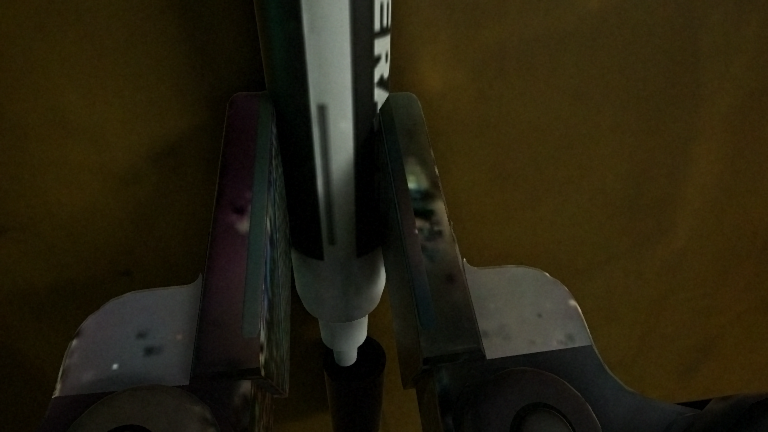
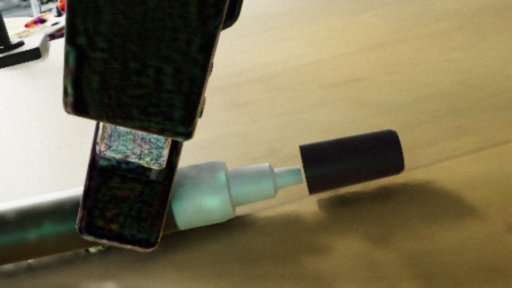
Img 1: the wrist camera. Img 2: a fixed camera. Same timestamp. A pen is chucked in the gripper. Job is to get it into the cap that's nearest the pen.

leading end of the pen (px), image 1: [345, 356]
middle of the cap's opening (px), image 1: [354, 359]
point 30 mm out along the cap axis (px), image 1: [352, 256]
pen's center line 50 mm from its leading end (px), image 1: [333, 155]
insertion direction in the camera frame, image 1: [-0.02, 0.84, 0.55]
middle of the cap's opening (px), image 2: [304, 170]
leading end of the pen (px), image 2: [301, 174]
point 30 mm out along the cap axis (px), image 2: [199, 192]
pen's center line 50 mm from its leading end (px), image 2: [125, 209]
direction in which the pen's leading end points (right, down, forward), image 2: [0.98, -0.20, -0.03]
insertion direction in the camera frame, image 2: [0.98, -0.21, -0.05]
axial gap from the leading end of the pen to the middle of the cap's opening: 0.9 mm
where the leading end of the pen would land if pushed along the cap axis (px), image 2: [304, 173]
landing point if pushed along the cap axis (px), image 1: [345, 359]
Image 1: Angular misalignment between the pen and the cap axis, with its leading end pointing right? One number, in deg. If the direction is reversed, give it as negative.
1
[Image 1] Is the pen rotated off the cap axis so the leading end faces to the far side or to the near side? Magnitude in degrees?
far side, 1 degree
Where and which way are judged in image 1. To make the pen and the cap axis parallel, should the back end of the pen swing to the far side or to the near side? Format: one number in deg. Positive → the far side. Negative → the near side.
1
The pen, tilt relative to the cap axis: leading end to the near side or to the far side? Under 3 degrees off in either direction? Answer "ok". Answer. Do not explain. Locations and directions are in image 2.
ok
